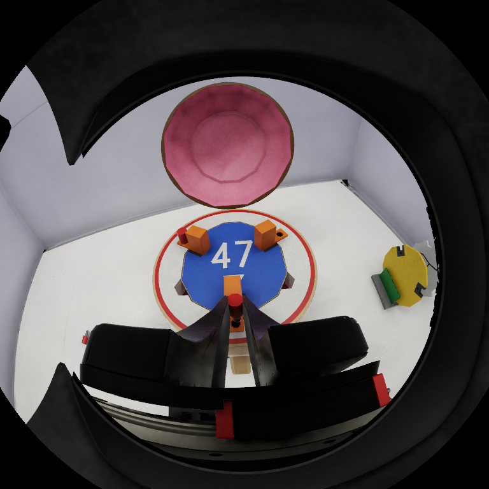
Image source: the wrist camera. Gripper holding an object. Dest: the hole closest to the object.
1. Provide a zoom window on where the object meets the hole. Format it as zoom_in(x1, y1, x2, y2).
zoom_in(190, 280, 290, 380)
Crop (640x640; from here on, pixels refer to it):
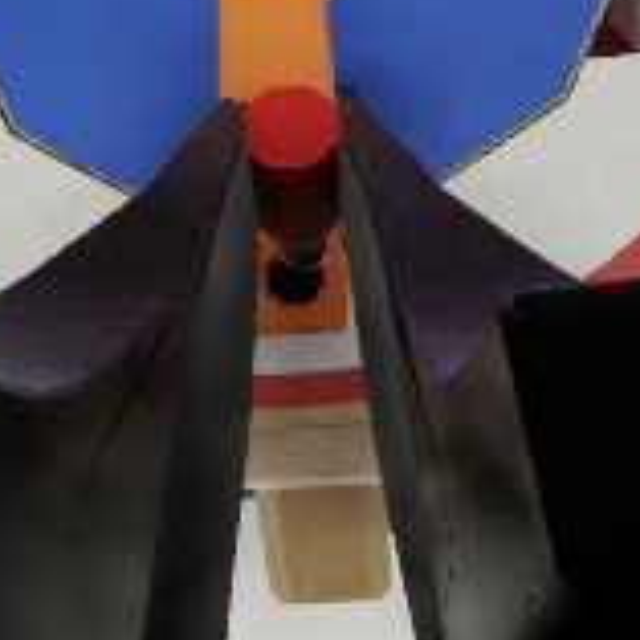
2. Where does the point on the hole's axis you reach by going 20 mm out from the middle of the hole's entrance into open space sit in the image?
(282, 223)
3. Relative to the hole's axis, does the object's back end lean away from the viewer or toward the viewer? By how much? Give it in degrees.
12 degrees away
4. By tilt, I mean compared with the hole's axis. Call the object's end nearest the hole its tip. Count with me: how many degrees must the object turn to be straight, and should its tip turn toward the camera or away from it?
12 degrees, away from the camera.
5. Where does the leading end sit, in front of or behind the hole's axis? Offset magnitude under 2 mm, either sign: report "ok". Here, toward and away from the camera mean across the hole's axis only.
ok
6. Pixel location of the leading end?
(307, 265)
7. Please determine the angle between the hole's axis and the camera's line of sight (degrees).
19
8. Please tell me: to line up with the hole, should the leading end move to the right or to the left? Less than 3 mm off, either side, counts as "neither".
neither
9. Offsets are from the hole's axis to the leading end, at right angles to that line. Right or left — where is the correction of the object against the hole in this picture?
Left
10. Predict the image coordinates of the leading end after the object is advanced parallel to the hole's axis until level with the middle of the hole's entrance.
(309, 276)
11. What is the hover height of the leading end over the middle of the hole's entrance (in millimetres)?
4.8
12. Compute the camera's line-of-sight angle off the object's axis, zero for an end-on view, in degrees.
31
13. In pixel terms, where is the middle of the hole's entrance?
(293, 274)
